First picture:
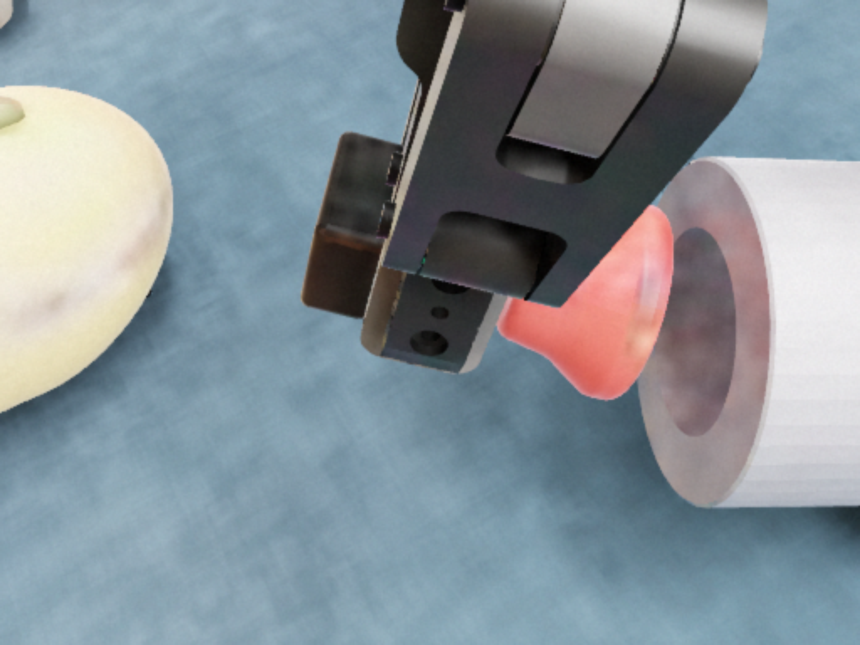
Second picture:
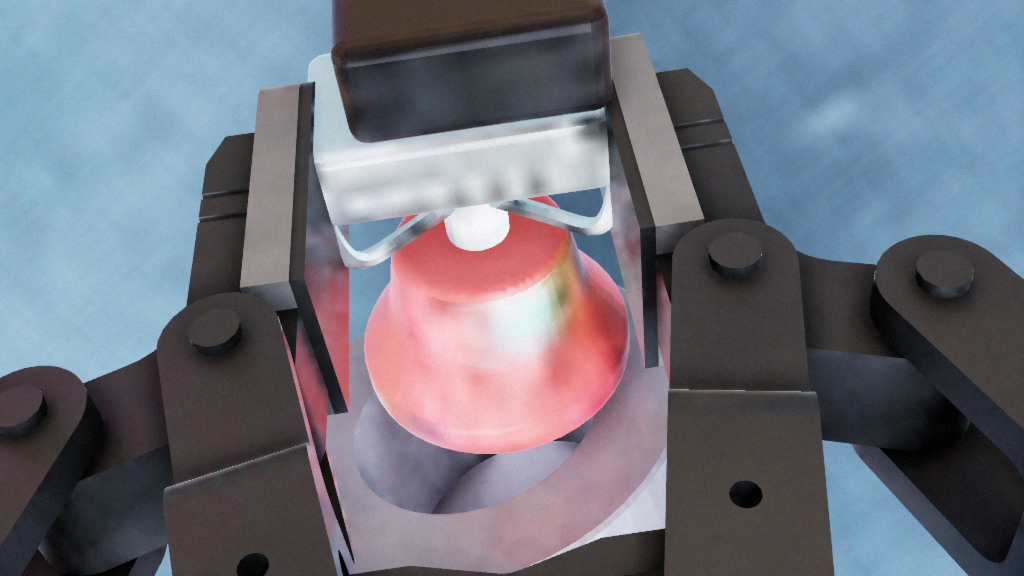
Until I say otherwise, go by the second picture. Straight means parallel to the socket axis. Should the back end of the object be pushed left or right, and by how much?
Left, 8°

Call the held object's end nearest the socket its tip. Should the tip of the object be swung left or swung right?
It should be swung right.

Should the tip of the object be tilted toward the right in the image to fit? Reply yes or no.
yes

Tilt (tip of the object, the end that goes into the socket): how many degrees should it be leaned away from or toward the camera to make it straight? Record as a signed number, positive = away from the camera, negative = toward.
-10°

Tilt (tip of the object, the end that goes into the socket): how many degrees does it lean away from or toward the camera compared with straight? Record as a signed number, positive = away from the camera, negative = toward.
10°

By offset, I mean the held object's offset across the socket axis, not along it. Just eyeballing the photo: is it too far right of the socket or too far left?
It's too far right.

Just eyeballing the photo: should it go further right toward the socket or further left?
It should go further left.
